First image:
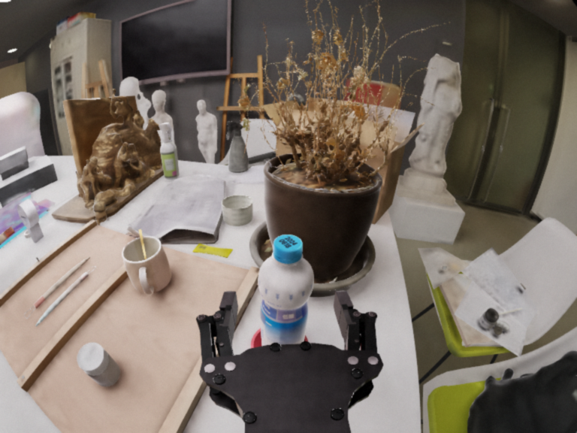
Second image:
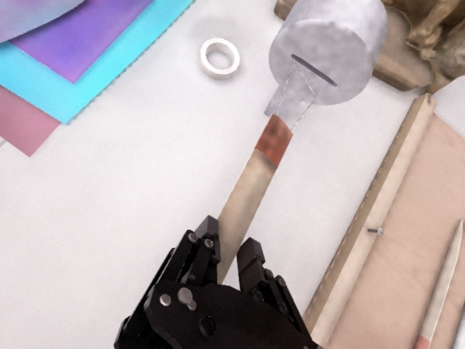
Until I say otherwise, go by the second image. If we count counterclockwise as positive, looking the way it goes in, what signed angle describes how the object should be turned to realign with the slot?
28.7°
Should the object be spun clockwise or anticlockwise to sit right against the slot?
anticlockwise
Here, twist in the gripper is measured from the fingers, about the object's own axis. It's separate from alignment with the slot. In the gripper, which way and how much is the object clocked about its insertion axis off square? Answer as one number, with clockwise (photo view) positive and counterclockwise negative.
17.6°
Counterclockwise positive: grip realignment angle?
+17.6°
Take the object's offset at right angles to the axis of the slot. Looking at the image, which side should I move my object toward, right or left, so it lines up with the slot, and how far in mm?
Right, 3.2 mm
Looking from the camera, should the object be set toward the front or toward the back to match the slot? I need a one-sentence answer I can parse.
It should be set toward the front.
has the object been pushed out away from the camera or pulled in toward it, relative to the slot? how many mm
pushed out away from the camera, 9.5 mm
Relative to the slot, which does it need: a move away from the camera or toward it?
toward
